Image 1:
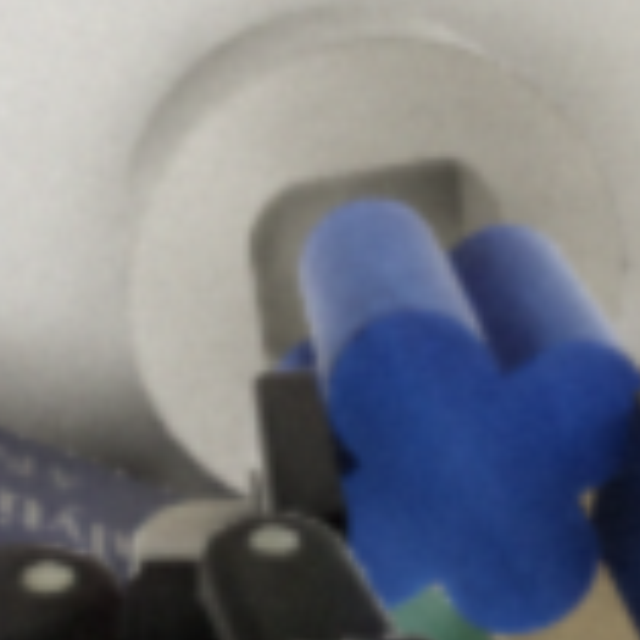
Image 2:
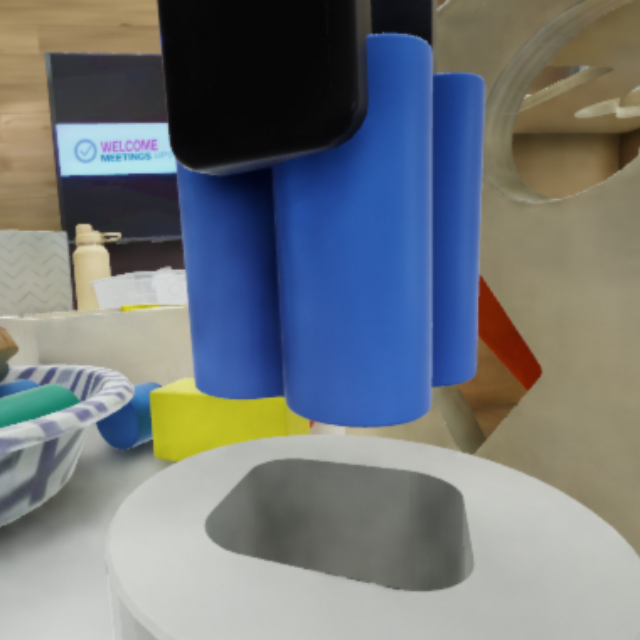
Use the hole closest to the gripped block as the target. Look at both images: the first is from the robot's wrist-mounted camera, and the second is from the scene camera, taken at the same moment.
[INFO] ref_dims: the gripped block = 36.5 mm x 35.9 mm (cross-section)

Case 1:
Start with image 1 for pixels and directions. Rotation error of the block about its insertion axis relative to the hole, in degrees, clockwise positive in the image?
+20

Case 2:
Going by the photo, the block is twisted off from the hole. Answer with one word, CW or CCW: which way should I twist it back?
CCW

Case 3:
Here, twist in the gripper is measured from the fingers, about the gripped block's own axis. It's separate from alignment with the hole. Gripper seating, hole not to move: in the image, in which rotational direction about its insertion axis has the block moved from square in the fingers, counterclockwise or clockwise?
Clockwise

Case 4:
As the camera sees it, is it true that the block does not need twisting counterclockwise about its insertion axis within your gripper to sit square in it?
No

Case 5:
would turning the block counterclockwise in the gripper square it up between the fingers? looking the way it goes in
yes

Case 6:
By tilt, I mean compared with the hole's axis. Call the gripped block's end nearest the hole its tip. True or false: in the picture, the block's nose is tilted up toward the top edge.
True

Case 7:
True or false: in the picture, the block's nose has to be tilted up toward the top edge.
False

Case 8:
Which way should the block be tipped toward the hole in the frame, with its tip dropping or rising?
dropping

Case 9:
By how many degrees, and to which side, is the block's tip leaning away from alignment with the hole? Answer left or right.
4 degrees, right
